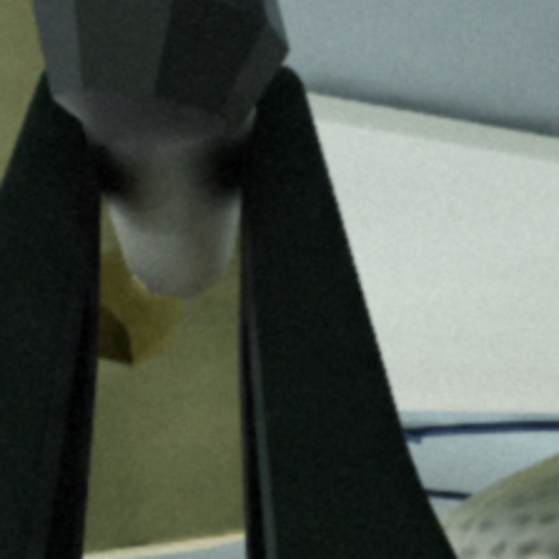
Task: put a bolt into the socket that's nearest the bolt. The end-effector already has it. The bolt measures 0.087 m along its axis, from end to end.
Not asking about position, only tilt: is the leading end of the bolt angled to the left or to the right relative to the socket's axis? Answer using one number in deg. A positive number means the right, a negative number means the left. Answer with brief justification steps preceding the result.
Leading end at (178, 244)
50 mm back along its center line: (168, 141)
If it were straight, that would be at (327, 85)
The difference has a component of 155.8 px to the left
At about 13.72 px/mm, that's 155.8 / 13.72 = 11.4 mm
Its tail end leans asin(11.4 / 50) = 13° that way, so its leading end points to the right
=> 13

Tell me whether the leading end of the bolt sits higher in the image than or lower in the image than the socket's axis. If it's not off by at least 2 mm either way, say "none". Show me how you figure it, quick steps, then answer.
Leading end at (178, 244), socket at (126, 305)
Gap along the axis ≈ 18.2 mm
Pushed straight in, it lands at (142, 281)
Its miss has a component of 24.1 px toward the top of the picture
Scale that way ≈ 8.99 px/mm
Offset = 24.1 / 8.99 = 2.7 mm
=> higher

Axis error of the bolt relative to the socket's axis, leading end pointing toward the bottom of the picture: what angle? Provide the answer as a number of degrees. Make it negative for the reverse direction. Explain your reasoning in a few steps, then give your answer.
Leading end at (178, 244)
50 mm back along its center line: (168, 141)
If it were straight, that would be at (327, 85)
The difference has a component of 56.7 px toward the bottom of the picture
At about 13.42 px/mm, that's 56.7 / 13.42 = 4.2 mm
Its tail end leans asin(4.2 / 50) = 5° that way, so its leading end points toward the top of the picture
=> -5
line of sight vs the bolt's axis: 8 degrees
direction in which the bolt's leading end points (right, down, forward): [0.10, 0.25, 0.96]
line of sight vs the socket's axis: 15 degrees
